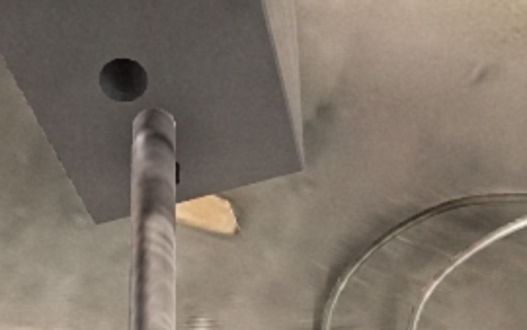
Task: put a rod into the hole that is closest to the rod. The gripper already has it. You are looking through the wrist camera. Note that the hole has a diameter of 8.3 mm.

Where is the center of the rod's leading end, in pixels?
(154, 126)

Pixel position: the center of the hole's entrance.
(123, 80)

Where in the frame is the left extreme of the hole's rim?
(98, 79)

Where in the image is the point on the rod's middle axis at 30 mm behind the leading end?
(152, 281)

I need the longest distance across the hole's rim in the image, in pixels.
49 px

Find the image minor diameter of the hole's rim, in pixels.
44 px

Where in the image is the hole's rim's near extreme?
(123, 57)

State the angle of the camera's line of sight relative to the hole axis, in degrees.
40°

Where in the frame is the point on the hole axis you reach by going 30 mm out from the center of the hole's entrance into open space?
(119, 224)

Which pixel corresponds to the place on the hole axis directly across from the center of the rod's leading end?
(121, 151)

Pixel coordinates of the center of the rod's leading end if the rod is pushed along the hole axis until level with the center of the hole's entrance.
(155, 54)

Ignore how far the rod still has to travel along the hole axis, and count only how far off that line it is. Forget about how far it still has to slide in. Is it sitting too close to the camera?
Yes

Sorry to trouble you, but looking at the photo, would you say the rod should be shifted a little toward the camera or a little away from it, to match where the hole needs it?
away

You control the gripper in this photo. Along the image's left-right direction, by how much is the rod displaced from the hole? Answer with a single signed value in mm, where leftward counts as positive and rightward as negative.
-5 mm

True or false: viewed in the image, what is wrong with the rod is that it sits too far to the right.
True
